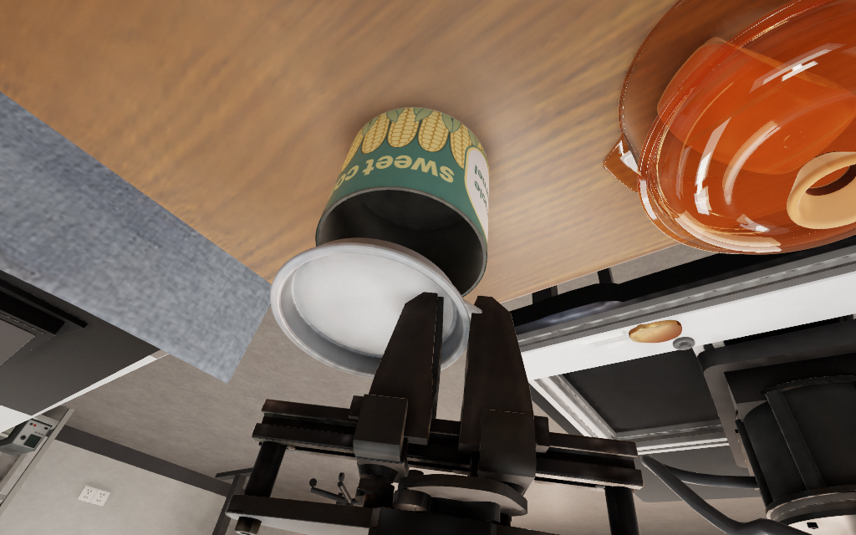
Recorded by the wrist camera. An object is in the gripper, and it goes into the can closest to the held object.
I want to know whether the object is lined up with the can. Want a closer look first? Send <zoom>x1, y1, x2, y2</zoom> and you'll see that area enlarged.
<zoom>210, 120, 600, 510</zoom>
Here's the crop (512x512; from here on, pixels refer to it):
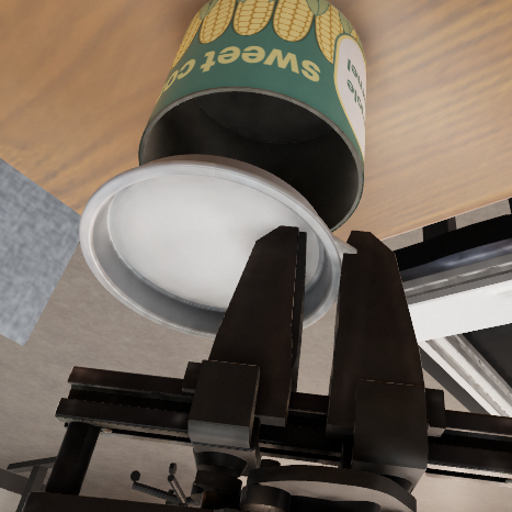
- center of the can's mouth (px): (250, 178)
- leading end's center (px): (217, 242)
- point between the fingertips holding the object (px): (324, 259)
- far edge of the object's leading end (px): (203, 305)
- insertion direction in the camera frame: [0.11, -0.74, 0.67]
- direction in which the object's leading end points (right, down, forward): [0.12, -0.67, 0.73]
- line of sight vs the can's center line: 47°
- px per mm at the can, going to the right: 3.5
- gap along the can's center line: 22.6 mm
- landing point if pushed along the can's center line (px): (232, 180)
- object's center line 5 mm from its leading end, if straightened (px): (213, 257)

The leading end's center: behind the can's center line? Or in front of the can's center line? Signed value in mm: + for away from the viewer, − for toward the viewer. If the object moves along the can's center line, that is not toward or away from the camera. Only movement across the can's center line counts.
2.3

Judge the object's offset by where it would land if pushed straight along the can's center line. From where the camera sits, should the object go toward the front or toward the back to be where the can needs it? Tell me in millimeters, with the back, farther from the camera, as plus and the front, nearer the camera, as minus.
-2.3 mm

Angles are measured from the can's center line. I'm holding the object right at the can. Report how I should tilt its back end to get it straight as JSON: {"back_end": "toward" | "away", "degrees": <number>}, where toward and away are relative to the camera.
{"back_end": "away", "degrees": 5}

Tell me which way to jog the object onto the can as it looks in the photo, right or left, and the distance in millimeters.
Right, 5.0 millimeters

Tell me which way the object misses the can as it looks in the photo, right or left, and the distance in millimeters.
Left, 5.0 millimeters

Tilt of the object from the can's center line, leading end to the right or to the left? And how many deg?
right, 2°
